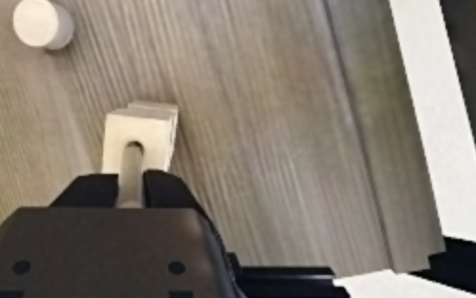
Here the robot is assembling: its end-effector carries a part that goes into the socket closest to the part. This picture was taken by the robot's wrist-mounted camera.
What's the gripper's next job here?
Swing the part's rear end 9 degrees to the left and 8 degrees toward the top of the picture, pivoting on its leading end. Move the part 0.5 mm to the left and 0.5 mm toward the bottom of the picture. Then guide it straight in.
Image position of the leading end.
(131, 155)
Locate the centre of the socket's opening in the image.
(134, 150)
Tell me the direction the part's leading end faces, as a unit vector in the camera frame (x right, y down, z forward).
[-0.03, -0.29, 0.96]
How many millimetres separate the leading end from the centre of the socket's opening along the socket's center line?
Can't tell exactly at this size: probably 9 to 26 mm. A closer look would settle it.
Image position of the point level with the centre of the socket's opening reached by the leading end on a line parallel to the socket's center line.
(135, 149)
